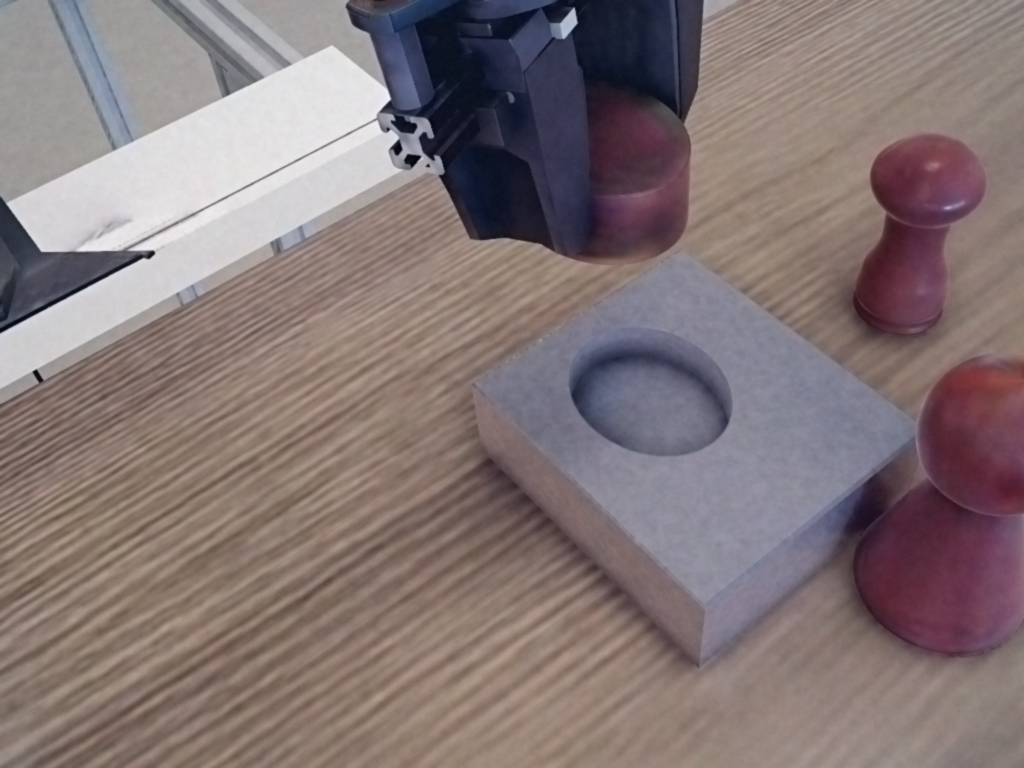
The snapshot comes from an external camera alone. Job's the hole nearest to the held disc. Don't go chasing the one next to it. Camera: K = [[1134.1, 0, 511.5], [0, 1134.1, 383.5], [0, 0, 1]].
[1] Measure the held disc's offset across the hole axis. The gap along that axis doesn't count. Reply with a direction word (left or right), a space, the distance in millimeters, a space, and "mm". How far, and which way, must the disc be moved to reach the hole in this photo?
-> right 11.3 mm
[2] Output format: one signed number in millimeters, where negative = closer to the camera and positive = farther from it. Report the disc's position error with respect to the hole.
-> 4.4
